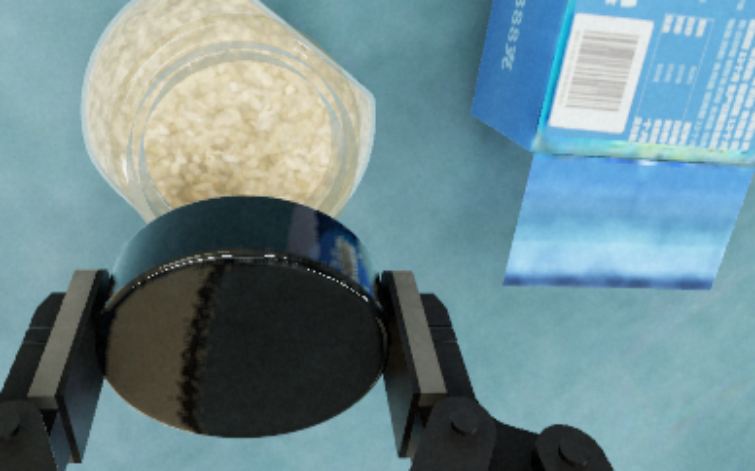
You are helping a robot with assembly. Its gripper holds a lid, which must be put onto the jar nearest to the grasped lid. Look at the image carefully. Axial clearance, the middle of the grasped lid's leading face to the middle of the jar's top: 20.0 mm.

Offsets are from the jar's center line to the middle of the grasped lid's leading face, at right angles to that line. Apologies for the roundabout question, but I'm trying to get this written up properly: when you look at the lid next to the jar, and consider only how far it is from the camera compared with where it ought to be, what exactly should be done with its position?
Move it closer to the camera
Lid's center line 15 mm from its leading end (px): (245, 346)

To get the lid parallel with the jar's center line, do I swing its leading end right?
No

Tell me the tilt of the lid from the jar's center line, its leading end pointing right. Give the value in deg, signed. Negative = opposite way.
9
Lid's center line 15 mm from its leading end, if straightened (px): (253, 331)

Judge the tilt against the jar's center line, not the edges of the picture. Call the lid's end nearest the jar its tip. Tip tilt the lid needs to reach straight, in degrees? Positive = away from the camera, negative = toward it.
+16°
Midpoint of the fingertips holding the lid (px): (247, 297)

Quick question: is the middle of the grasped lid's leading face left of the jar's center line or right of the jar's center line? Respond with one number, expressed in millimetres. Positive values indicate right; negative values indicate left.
-6.3

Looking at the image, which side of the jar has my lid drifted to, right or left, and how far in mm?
Left, 6.3 mm
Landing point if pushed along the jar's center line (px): (241, 261)
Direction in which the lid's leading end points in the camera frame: [-0.04, -0.60, 0.80]
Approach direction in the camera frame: [-0.17, -0.33, 0.93]
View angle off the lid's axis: 47°
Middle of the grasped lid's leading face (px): (247, 298)
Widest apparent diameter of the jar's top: 232 px
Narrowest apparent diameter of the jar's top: 218 px
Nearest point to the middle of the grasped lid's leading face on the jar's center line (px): (252, 192)
